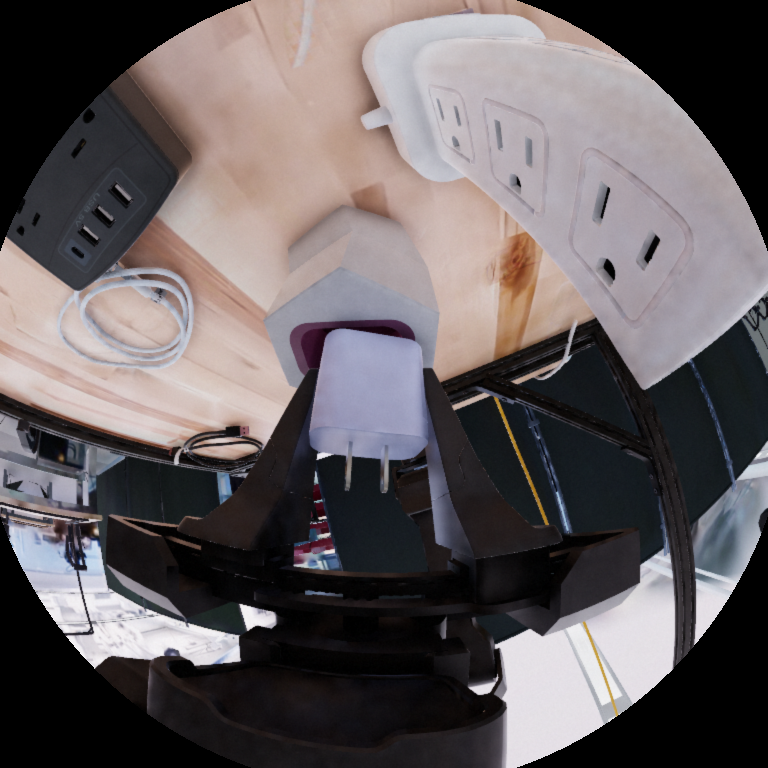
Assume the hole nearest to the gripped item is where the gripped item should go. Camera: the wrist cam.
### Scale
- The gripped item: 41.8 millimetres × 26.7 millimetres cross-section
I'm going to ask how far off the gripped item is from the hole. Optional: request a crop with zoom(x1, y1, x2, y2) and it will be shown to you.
zoom(260, 220, 510, 470)
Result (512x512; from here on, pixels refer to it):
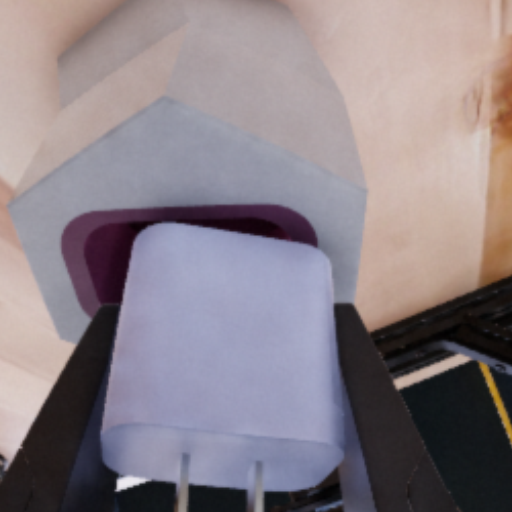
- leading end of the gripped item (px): (228, 274)
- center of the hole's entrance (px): (189, 274)
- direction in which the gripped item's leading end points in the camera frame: [0.01, -0.83, 0.56]
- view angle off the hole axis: 43°
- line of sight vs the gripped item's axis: 50°
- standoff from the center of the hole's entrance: 2 mm
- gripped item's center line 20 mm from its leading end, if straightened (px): (224, 345)
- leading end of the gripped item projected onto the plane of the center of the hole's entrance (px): (229, 267)
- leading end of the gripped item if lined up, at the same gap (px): (188, 281)
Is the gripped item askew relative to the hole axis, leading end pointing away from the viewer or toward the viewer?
toward
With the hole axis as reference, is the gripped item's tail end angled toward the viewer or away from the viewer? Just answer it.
away
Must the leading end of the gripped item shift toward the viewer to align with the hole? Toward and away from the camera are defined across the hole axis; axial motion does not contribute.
no
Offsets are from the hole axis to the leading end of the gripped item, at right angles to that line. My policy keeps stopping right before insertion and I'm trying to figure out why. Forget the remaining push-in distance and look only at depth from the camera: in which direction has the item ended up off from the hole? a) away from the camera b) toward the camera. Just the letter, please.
b
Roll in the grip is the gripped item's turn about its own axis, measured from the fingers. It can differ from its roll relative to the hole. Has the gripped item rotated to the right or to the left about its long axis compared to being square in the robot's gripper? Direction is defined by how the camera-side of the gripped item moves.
right
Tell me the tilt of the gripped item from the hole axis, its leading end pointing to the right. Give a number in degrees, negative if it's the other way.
-1
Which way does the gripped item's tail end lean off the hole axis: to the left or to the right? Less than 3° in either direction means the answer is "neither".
neither
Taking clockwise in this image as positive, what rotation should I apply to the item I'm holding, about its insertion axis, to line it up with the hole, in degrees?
-15°
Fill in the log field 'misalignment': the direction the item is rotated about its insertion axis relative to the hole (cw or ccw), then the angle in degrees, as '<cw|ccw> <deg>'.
cw 15
